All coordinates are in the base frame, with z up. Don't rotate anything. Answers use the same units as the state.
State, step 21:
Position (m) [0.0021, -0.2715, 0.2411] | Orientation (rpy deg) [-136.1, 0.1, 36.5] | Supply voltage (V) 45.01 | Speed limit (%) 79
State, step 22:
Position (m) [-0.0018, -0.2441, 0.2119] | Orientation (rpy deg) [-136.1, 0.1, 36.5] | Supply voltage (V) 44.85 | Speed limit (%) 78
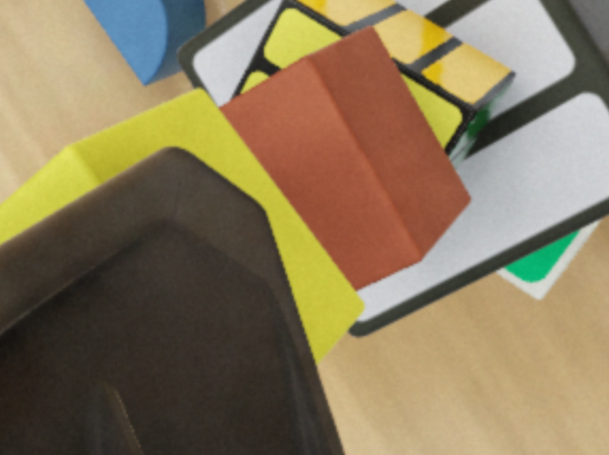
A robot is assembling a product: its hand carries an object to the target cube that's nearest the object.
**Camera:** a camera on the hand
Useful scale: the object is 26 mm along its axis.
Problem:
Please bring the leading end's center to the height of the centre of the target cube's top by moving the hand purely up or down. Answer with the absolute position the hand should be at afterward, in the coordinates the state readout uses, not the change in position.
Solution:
[-0.0018, -0.2441, 0.1895]
